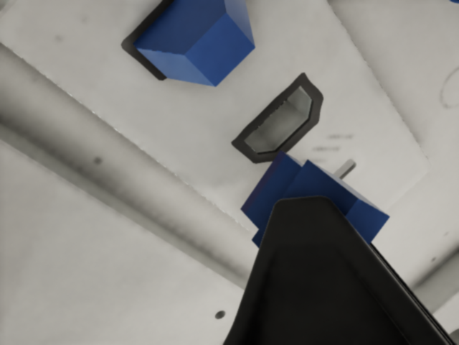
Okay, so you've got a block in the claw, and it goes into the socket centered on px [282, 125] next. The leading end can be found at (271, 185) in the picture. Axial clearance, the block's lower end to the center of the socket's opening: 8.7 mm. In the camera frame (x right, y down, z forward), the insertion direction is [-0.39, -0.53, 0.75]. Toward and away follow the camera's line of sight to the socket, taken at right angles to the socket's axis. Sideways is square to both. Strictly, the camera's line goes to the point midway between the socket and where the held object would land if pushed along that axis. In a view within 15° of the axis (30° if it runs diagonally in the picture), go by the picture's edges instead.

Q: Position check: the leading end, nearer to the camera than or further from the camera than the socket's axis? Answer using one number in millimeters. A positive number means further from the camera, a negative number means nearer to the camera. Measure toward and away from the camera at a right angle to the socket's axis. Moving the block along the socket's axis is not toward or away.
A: 4
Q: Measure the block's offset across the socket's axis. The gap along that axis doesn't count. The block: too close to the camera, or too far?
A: Too far
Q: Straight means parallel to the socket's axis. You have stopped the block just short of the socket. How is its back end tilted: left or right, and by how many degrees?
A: Right, 6°
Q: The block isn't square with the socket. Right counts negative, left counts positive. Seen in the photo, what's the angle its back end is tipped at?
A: -6°
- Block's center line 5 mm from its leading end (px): (282, 196)
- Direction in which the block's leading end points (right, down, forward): [-0.46, -0.46, 0.75]
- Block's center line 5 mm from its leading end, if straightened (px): (281, 197)
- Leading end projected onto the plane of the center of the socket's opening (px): (255, 165)
